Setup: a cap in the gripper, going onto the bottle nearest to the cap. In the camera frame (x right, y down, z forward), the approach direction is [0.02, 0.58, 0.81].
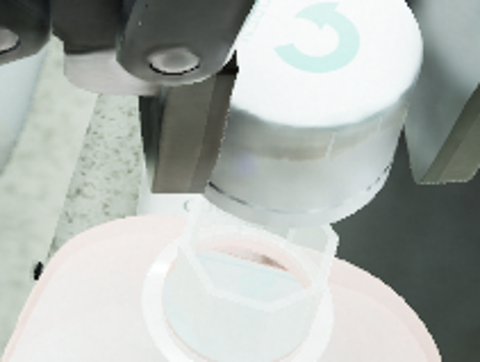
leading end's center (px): (281, 138)
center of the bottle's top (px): (259, 241)
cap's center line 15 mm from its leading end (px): (295, 73)
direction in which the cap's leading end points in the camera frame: [0.04, 0.58, 0.82]
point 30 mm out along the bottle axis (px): (286, 129)
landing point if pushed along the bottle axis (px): (258, 232)
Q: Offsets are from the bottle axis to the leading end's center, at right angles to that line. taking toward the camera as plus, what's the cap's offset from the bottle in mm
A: -1.6 mm
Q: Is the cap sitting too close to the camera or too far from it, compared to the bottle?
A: Too far
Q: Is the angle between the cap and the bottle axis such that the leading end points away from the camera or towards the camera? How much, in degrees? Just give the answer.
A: 1° away
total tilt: 1°
